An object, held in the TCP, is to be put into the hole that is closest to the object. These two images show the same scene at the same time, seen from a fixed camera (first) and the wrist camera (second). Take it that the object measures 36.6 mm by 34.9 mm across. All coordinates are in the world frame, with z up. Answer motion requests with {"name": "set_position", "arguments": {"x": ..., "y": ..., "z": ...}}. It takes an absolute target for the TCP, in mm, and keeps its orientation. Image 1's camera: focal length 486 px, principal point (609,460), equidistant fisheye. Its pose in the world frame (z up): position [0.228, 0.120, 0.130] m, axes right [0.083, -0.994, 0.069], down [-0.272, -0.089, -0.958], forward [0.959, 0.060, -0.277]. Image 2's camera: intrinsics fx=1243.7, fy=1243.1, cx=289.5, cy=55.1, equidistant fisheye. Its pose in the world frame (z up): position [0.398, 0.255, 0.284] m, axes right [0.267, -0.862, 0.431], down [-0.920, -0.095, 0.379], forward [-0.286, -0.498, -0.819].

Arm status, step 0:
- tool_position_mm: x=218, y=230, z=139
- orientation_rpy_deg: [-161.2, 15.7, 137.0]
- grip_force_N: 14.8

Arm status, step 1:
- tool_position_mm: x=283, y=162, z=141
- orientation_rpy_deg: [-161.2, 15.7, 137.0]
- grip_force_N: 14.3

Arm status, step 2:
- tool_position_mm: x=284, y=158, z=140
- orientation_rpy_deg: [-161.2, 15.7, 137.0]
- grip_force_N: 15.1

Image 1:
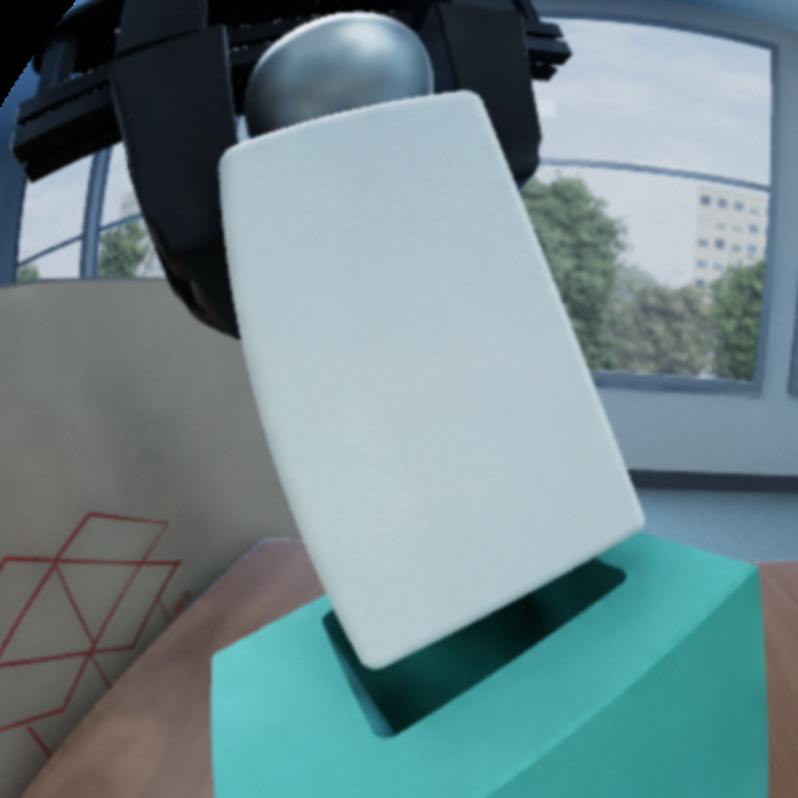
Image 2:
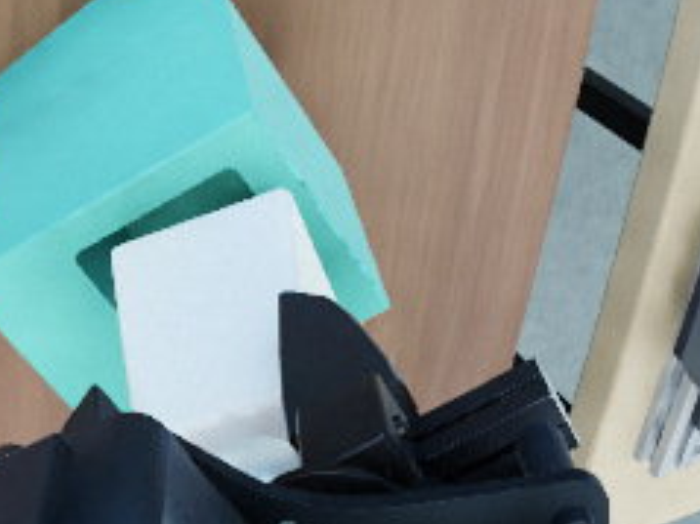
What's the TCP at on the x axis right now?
284
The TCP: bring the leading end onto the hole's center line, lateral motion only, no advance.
{"name": "set_position", "arguments": {"x": 281, "y": 163, "z": 138}}
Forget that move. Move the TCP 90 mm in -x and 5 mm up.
{"name": "set_position", "arguments": {"x": 194, "y": 158, "z": 145}}
